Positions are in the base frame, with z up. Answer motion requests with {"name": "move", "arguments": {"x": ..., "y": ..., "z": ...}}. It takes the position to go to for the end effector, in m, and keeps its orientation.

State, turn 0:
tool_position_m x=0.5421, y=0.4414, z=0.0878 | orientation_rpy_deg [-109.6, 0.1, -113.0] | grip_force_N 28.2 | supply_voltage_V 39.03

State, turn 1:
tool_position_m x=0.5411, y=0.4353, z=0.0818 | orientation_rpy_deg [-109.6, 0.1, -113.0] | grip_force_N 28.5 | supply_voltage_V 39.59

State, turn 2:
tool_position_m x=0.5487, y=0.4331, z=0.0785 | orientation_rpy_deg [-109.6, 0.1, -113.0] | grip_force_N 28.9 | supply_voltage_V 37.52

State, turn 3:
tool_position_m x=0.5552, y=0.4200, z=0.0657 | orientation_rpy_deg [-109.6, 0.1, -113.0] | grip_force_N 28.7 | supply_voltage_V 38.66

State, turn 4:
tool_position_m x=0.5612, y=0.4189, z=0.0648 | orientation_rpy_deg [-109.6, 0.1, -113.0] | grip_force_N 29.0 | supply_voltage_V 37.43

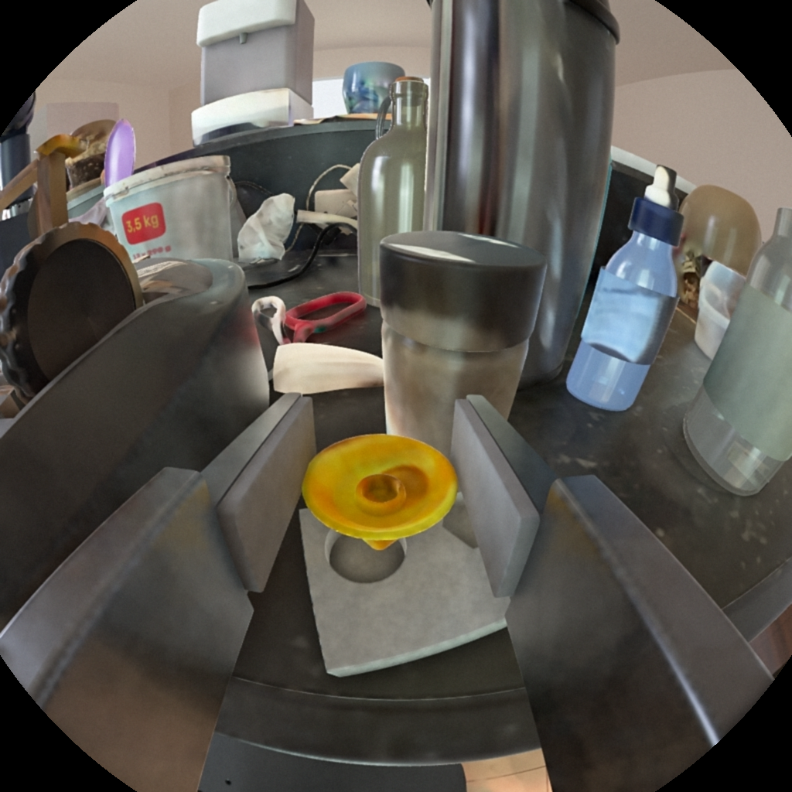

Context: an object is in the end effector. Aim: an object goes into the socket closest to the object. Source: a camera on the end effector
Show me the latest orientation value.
[-109.6, 0.1, -113.0]
